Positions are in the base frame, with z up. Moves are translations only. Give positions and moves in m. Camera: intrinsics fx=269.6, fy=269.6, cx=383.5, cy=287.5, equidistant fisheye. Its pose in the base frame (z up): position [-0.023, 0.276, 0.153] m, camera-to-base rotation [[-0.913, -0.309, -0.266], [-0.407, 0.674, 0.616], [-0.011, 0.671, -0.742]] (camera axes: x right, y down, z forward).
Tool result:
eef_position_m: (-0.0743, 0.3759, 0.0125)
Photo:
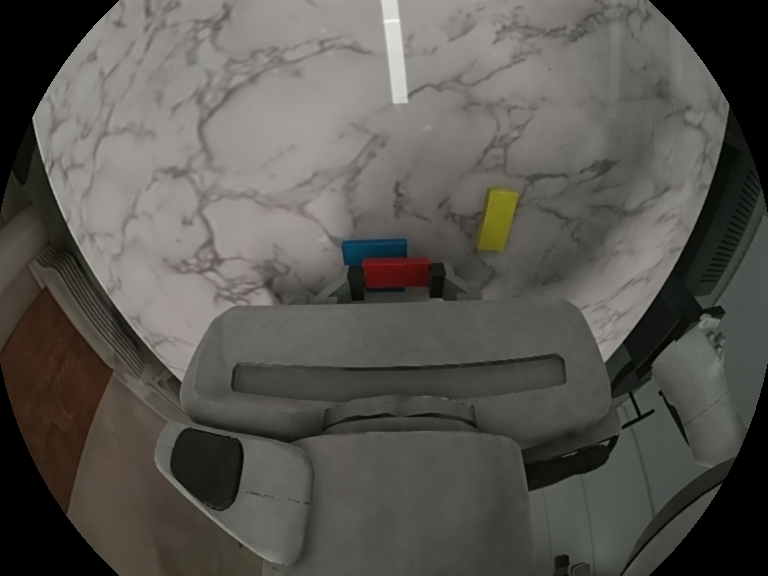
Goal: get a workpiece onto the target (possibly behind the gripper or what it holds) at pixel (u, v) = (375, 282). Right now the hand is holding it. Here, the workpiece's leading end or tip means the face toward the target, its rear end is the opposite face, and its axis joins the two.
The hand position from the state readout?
(-0.0743, 0.3759, 0.0125)
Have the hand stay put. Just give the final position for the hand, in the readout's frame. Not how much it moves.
(-0.0743, 0.3759, 0.0125)
